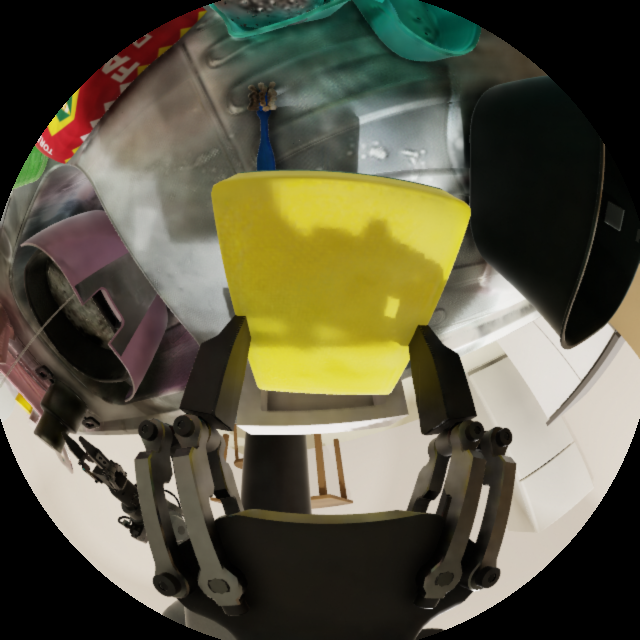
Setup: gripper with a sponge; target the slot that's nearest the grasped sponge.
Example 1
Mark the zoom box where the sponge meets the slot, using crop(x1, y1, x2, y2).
crop(150, 110, 470, 430)
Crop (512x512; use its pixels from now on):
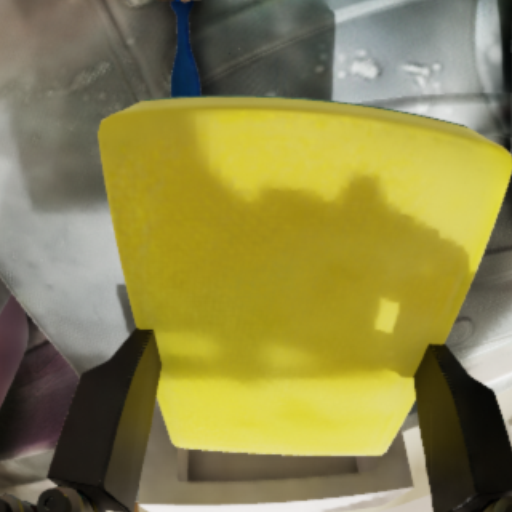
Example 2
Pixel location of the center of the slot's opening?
(278, 448)
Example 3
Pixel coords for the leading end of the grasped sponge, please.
(280, 430)
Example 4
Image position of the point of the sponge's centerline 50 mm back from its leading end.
(290, 340)
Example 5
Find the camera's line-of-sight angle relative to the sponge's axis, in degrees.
32 degrees
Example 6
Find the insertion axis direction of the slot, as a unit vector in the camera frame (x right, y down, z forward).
[-0.06, 0.58, 0.81]
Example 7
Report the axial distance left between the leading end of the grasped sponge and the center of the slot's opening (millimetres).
17 mm
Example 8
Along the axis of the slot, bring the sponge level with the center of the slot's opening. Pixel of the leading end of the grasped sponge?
(277, 444)
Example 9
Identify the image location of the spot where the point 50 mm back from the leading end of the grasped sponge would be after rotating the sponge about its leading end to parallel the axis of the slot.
(294, 366)
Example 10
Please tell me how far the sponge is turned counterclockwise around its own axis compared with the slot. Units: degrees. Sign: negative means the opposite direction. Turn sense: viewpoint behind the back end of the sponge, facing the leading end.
-6
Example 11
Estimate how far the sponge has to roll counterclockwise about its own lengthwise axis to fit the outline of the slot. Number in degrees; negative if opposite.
6
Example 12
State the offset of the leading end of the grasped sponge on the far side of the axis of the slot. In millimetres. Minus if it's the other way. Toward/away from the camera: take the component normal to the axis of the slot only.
2
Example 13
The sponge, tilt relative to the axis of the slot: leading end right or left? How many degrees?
right, 3 degrees
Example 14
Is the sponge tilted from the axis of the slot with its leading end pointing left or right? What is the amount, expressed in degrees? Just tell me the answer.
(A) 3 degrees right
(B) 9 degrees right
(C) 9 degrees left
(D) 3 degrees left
A
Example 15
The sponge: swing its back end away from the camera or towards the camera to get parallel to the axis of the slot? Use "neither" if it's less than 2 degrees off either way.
towards
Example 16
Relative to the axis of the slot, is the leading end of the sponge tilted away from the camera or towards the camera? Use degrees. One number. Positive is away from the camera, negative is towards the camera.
-10
